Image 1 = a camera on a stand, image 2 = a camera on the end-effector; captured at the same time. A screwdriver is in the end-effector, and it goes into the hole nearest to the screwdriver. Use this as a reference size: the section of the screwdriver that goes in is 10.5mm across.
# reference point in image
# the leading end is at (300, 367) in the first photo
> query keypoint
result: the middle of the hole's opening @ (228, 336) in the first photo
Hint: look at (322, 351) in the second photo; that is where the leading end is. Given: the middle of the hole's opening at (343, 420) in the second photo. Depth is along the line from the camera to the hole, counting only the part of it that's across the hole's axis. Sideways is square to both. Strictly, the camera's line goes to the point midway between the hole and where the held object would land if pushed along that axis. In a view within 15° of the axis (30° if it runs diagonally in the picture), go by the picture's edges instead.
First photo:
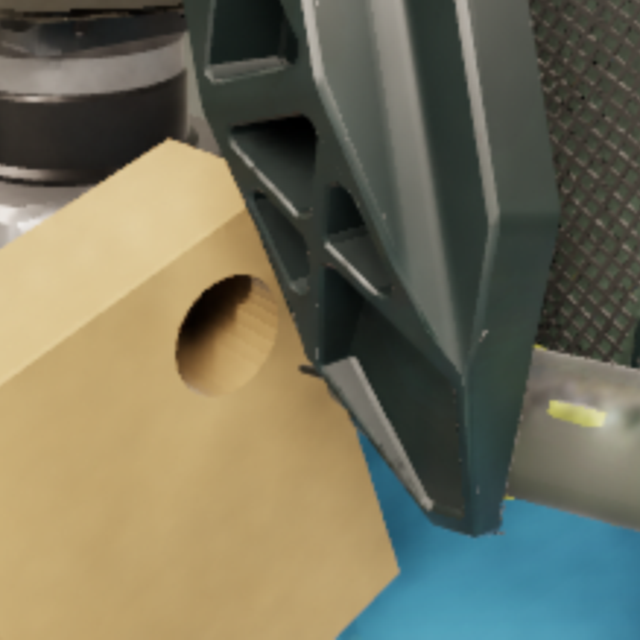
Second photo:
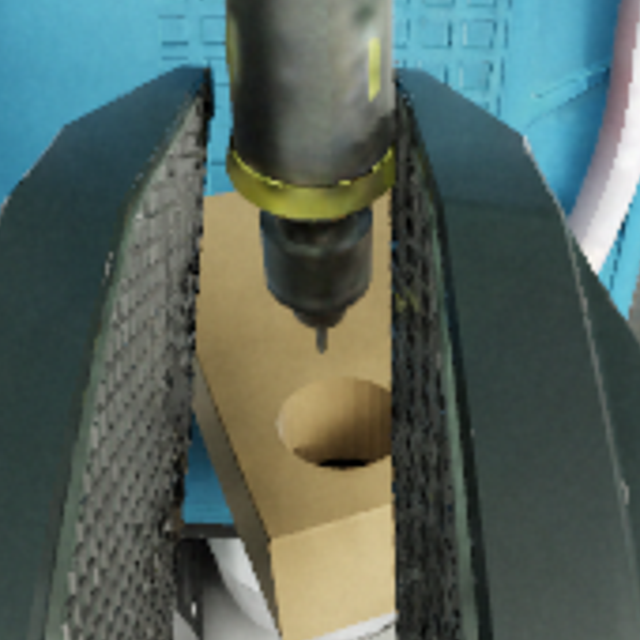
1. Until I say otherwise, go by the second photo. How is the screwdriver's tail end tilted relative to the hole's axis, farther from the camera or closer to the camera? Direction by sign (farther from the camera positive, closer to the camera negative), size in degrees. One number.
-14
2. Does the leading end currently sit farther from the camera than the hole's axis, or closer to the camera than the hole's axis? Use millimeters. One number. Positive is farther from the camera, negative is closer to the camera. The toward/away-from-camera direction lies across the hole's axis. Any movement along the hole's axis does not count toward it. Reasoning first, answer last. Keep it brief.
The second photo: leading end at (322, 351), hole at (343, 420)
The first photo: leading end at (300, 367), hole at (228, 336)
Let g be the gap along the axis, d the offset away from the second photo's camera, and s the offset to the right in the second photo
s ≈ -2.2 mm
In the second photo it looks 7.8 mm out along the axis: 0.71 g + 0.71 d + 0.01 s = 7.8
In the first photo it looks -1.0 mm across the axis (down is positive): 0.76 d + 0.65 s = -1.0
Solving: g = 10.5 mm, d = 0.6 mm
Answer: 0.6
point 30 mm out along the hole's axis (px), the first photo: (417, 446)
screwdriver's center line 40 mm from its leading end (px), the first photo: (619, 444)
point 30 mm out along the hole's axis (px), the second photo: (340, 198)
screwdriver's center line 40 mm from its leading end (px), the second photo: (309, 33)
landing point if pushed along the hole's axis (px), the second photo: (324, 417)
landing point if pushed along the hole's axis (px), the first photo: (243, 335)
